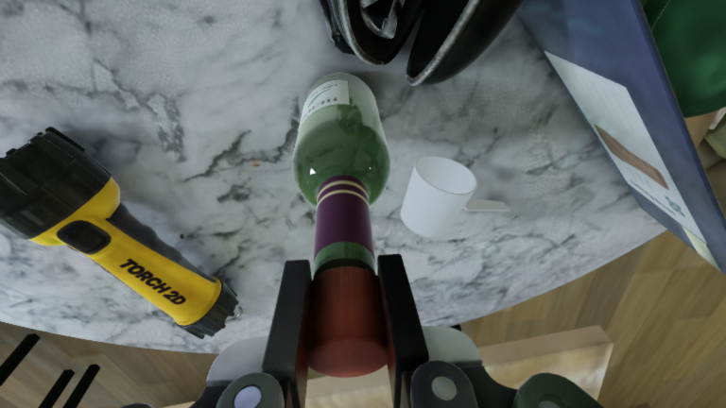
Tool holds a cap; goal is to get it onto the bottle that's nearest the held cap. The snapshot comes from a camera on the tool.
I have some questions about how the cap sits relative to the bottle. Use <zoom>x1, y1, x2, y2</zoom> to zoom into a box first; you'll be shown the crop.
<zoom>230, 230, 400, 400</zoom>
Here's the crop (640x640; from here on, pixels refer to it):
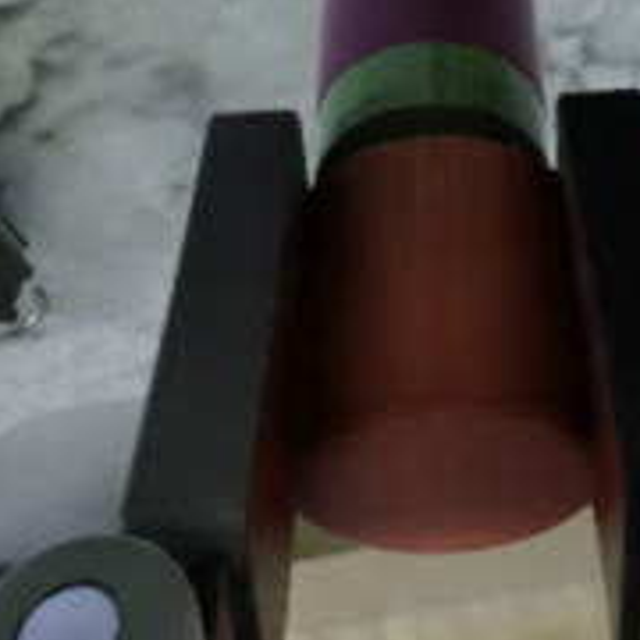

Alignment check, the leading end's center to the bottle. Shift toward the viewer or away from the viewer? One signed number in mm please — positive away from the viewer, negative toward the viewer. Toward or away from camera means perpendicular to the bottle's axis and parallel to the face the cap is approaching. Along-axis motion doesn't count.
0.2

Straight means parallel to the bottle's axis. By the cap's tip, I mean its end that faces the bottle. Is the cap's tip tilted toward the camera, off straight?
Yes.

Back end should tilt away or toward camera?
toward
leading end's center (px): [438, 227]
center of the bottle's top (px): [433, 189]
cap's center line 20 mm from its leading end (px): [446, 460]
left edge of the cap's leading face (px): [294, 233]
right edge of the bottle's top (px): [552, 184]
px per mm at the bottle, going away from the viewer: 7.9
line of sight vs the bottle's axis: 48.3°
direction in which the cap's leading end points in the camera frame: [-0.07, -0.63, 0.77]
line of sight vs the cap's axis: 53.7°
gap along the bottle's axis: 4.3 mm
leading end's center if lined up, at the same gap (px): [434, 228]
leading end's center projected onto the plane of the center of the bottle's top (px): [437, 188]
